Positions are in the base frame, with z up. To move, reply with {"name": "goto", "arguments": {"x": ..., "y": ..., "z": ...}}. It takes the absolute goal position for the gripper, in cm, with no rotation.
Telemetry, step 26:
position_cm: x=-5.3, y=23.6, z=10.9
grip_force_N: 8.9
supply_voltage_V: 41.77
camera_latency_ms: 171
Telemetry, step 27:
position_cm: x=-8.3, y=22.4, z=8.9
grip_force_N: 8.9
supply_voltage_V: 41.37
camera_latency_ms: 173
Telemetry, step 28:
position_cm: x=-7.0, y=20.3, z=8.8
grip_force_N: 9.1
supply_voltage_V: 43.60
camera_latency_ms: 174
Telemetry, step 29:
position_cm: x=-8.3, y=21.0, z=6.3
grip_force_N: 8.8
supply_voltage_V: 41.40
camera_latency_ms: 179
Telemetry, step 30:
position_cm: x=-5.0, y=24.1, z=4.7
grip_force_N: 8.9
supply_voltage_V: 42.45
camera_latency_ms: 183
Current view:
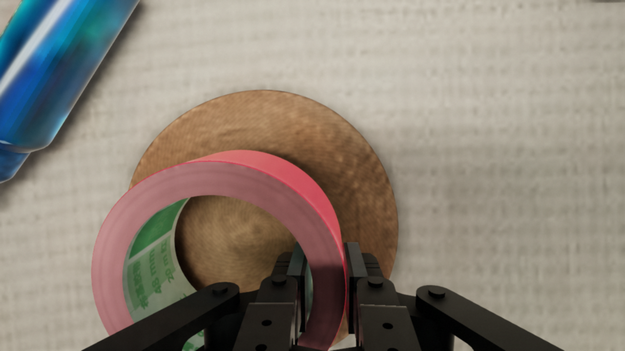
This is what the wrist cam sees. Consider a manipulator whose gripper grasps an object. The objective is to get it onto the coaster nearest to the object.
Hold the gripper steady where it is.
{"name": "goto", "arguments": {"x": -5.0, "y": 24.1, "z": 4.7}}
